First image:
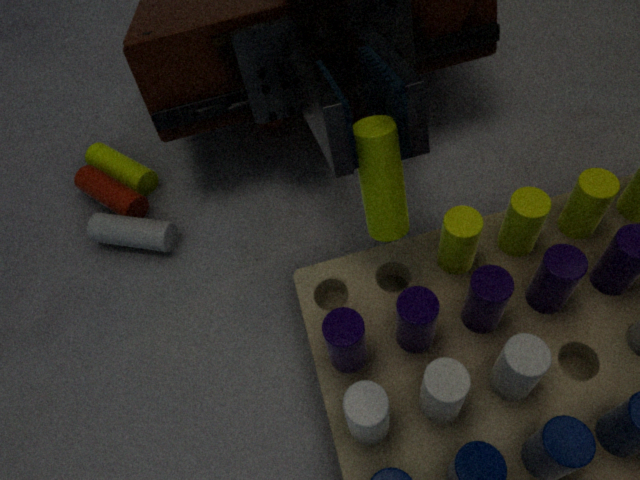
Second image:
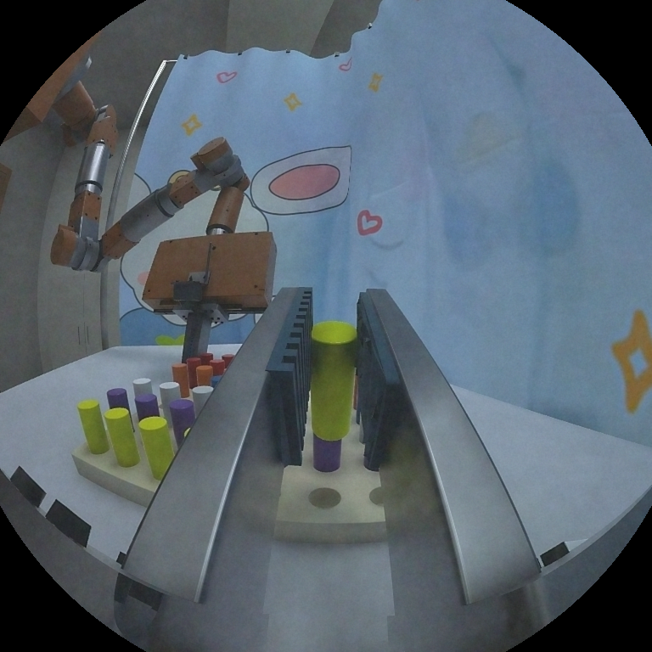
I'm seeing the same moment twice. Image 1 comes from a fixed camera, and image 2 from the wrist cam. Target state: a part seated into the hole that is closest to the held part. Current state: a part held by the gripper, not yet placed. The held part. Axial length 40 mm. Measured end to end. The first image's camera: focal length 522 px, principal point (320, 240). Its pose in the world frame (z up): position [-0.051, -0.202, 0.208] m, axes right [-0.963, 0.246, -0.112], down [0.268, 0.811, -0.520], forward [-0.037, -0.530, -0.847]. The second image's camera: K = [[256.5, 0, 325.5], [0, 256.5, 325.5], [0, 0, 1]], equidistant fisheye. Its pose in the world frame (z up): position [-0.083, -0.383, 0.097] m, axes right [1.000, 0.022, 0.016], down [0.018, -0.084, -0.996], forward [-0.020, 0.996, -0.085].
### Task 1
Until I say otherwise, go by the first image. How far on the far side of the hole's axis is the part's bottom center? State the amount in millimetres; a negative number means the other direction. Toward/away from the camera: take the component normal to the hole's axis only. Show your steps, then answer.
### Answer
The first image: bottom at (388, 229), hole at (393, 276)
The second image: bottom at (331, 426), hole at (324, 497)
Let g be the gap along the axis, d the offset away from the first image's camera, and s the offset to the right in the first image
s ≈ -1.7 mm
In the first image it looks 16.3 mm out along the axis: 0.46 g + 0.89 d + 0.01 s = 16.3
In the second image it looks 26.7 mm out along the axis: 0.73 g - 0.64 d + 0.23 s = 26.7
Solving: g = 36.6 mm, d = -0.6 mm
Final answer: -0.6
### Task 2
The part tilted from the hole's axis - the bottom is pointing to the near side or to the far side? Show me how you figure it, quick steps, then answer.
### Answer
If it were straight, the part would be seen about 32° from end-on
It's seen about 53° from end-on
Its rear end leans 53 - 32 = 21° to the far side, so its bottom points to the near side
Final answer: near side
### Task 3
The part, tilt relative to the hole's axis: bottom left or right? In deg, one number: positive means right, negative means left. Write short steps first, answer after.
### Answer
Bottom at (388, 229)
30 mm back along its center line: (378, 154)
If it were straight, that would be at (388, 176)
The difference has a component of 11.2 px left
At about 3.27 px/mm, that's 11.2 / 3.27 = 3.4 mm
Its rear end leans asin(3.4 / 30) = 7° that way, so its bottom points right
Final answer: 7
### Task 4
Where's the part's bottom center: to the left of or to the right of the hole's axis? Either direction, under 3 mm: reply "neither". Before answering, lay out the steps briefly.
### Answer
Bottom at (388, 229), hole at (393, 276)
Gap along the axis ≈ 36.6 mm
Pushed straight in, it lands at (388, 277)
Its miss has a component of 4.2 px left
Scale that way ≈ 2.47 px/mm
Offset = 4.2 / 2.47 = 1.7 mm
Final answer: neither
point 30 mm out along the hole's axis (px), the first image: (393, 238)
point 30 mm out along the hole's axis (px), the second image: (325, 441)
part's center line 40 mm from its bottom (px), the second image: (333, 331)
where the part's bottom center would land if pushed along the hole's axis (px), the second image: (328, 497)
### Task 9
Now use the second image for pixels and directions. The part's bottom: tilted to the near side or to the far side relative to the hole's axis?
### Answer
far side
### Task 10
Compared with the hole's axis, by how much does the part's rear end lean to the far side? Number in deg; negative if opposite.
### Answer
-21
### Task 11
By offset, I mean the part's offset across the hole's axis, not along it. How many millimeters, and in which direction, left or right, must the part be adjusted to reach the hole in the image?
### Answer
1.8 mm, left
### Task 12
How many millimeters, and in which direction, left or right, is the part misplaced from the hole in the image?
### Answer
1.8 mm, right
